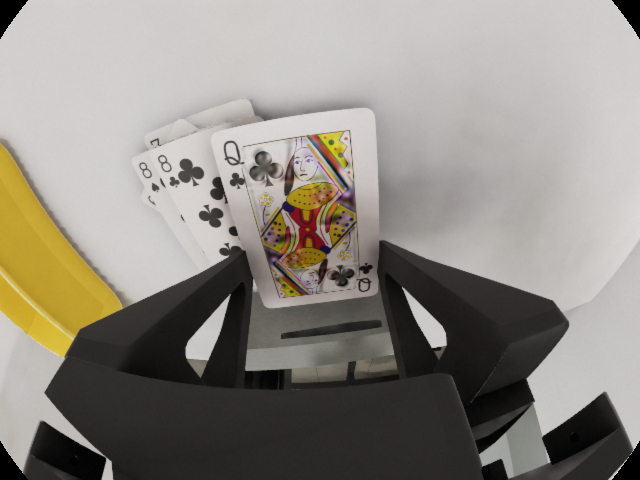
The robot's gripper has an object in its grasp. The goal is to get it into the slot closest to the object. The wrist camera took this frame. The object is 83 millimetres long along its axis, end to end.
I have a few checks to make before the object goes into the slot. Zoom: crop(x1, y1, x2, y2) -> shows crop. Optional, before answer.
crop(130, 0, 490, 360)
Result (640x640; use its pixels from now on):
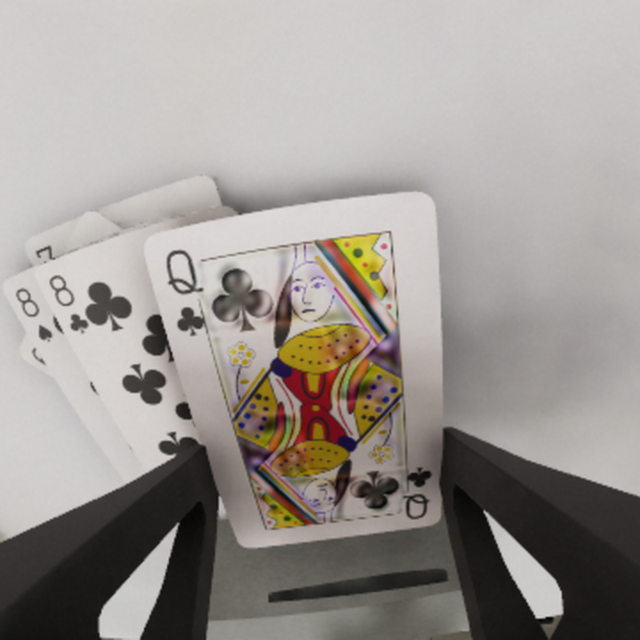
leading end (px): (340, 537)
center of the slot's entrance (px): (356, 586)
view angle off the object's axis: 42°
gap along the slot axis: 34.2 mm
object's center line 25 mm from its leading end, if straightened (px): (322, 479)
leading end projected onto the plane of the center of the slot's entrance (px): (356, 591)
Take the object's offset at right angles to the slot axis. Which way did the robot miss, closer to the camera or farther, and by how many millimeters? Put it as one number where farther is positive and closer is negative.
-2.1 mm
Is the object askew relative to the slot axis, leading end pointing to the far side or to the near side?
near side
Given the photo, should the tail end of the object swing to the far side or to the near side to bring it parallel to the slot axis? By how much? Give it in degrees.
9° to the near side
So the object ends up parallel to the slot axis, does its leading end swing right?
yes
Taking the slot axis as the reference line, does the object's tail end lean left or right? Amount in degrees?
4° right
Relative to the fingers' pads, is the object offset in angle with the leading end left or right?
right
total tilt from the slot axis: 10°
